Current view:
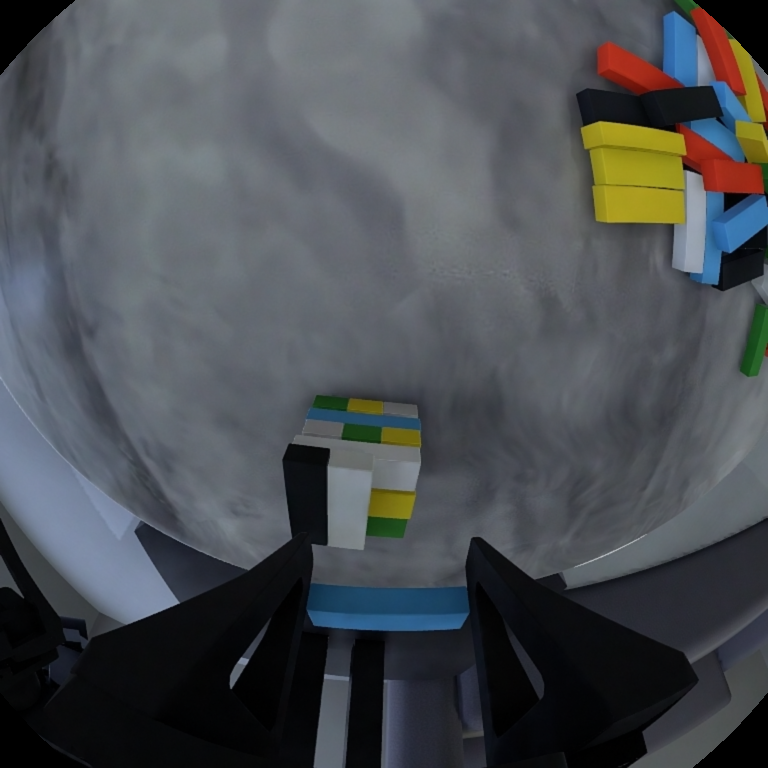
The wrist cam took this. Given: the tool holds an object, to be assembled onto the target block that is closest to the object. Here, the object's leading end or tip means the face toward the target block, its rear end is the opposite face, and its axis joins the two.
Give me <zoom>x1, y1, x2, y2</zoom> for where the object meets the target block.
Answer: <zoom>210, 420, 460, 670</zoom>
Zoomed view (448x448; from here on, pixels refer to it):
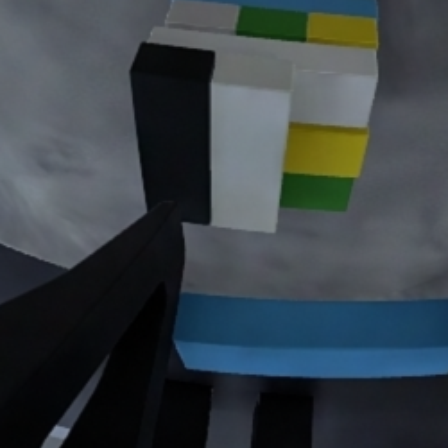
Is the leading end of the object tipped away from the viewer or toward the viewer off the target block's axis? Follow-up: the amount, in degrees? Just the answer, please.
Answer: 1° toward
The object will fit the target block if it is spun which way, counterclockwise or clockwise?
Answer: clockwise
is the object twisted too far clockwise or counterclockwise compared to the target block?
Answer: counterclockwise
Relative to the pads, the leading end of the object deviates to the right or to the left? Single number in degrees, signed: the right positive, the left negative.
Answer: 0
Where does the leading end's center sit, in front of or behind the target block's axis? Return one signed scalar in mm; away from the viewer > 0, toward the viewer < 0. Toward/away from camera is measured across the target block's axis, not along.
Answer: -2
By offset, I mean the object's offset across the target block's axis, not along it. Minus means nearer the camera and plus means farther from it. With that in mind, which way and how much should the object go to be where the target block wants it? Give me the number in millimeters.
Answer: +2 mm
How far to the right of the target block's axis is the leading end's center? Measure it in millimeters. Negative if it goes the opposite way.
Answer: 0
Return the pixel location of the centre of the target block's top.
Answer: [323, 155]
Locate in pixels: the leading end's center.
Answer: [319, 317]
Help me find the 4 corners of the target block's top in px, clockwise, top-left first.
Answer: [284, 129], [370, 135], [360, 179], [280, 173]
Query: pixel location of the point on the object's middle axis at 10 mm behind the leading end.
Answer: [318, 363]
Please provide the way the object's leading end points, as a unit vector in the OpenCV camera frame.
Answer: [0.02, -0.49, 0.87]
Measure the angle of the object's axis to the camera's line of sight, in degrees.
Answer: 65
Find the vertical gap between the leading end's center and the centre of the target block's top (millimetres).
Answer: 45
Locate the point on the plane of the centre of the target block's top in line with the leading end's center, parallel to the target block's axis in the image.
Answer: [322, 150]
